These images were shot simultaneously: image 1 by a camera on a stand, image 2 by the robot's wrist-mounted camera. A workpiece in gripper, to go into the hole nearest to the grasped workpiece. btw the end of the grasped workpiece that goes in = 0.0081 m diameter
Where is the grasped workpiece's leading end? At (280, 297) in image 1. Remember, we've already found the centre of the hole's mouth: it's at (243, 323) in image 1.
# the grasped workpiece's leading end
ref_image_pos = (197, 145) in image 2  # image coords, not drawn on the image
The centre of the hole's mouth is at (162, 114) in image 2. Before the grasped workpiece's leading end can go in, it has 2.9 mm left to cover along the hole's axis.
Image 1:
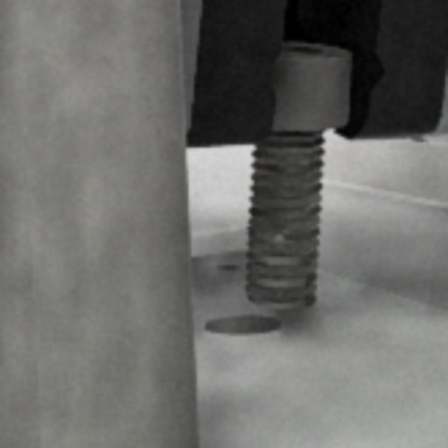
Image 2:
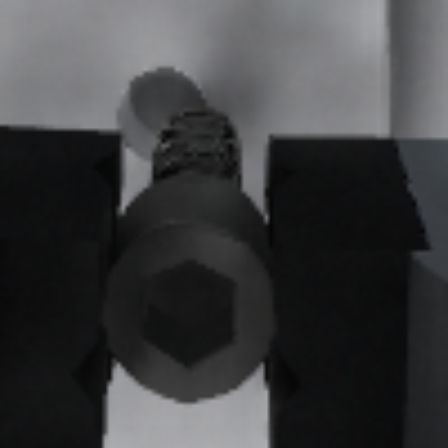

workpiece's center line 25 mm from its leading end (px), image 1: (291, 79)
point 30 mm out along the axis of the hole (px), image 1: (232, 60)
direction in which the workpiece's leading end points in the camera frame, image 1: [-0.04, 0.99, 0.15]
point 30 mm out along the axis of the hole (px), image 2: (125, 222)
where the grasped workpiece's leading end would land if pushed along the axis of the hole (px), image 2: (199, 137)
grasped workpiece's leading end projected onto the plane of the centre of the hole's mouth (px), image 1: (281, 322)

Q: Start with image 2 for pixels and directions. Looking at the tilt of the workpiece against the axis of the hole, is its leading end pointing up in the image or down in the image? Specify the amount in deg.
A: up, 7°

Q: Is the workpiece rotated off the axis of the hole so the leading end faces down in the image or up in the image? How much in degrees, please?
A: up, 7°

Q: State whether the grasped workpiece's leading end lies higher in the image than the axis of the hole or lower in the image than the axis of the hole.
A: lower

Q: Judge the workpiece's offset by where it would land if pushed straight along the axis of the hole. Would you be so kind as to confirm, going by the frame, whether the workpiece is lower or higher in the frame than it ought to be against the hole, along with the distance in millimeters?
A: Lower, 2 mm

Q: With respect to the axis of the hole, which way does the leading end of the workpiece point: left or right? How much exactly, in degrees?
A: left, 2°

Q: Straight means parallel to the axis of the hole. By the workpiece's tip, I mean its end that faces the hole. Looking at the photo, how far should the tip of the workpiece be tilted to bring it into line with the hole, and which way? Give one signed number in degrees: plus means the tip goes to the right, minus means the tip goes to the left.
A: 2°

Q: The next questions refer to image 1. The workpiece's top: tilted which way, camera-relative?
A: Toward the camera.

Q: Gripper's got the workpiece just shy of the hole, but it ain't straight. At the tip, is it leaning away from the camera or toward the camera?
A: Away

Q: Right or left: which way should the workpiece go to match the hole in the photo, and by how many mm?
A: Left, 4 mm

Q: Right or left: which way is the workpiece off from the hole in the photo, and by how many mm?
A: Right, 4 mm

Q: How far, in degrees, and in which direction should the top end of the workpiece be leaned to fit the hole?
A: 5° to the left

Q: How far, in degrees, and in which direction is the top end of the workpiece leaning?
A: 5° to the right
